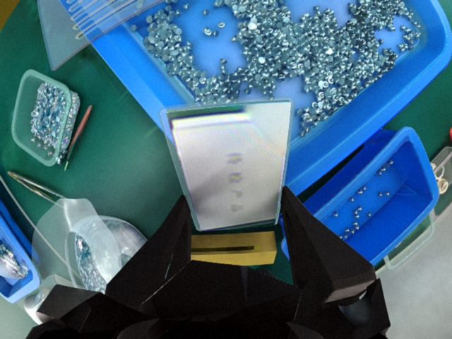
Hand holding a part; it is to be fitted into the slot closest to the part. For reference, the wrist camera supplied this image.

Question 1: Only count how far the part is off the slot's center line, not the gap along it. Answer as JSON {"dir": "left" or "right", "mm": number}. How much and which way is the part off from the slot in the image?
{"dir": "right", "mm": 17.7}
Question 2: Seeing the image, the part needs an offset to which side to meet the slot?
The left
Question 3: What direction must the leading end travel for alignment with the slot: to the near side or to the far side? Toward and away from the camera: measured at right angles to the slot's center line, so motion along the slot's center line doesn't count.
near side
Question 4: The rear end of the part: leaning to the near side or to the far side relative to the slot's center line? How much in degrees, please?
far side, 1 degree
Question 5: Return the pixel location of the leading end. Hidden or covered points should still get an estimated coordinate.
[237, 227]
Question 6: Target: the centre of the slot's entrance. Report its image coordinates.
[217, 249]
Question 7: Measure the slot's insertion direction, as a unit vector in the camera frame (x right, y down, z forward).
[0.08, 0.68, 0.72]
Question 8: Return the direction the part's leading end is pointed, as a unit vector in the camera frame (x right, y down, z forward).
[0.08, 0.70, 0.71]
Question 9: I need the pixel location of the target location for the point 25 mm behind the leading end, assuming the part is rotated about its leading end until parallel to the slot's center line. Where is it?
[235, 209]
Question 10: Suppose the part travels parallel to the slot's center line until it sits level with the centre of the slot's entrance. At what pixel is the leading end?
[238, 243]
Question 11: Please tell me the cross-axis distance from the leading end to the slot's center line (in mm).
17.8 mm
